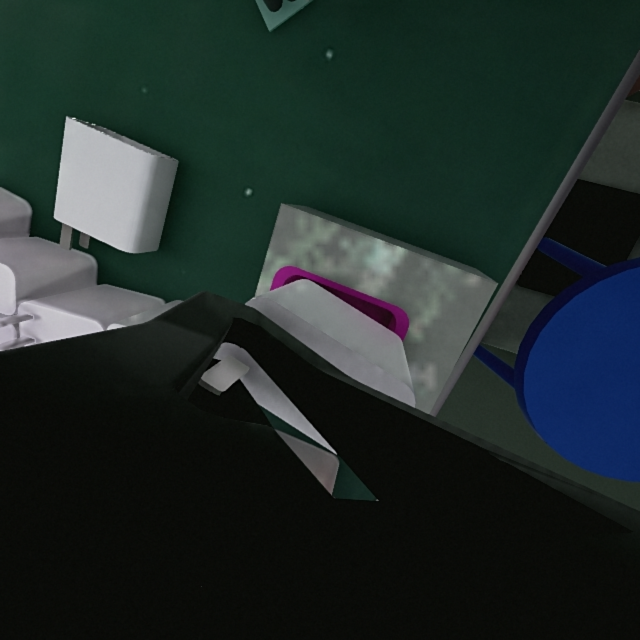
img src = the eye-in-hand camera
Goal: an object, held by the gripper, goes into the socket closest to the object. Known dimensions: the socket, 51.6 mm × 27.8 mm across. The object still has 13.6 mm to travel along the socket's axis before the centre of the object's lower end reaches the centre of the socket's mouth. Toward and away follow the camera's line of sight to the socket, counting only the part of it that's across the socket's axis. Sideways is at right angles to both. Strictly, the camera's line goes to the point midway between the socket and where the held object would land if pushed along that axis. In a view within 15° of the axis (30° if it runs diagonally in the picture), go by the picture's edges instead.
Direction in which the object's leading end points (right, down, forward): [0.16, -0.20, 0.97]
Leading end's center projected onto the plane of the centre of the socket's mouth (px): [341, 325]

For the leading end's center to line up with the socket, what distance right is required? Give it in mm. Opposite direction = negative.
-4.1

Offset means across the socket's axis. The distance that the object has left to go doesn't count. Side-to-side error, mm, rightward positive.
4.1 mm
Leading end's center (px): [335, 335]

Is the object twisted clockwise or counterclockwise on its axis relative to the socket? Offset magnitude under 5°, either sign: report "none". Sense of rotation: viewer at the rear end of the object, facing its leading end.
Clockwise

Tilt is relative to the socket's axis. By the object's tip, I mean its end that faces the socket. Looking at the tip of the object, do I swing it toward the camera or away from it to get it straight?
Toward

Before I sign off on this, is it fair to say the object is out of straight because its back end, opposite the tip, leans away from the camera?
No
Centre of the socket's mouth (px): [332, 321]
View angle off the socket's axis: 19°
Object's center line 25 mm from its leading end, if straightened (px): [322, 359]
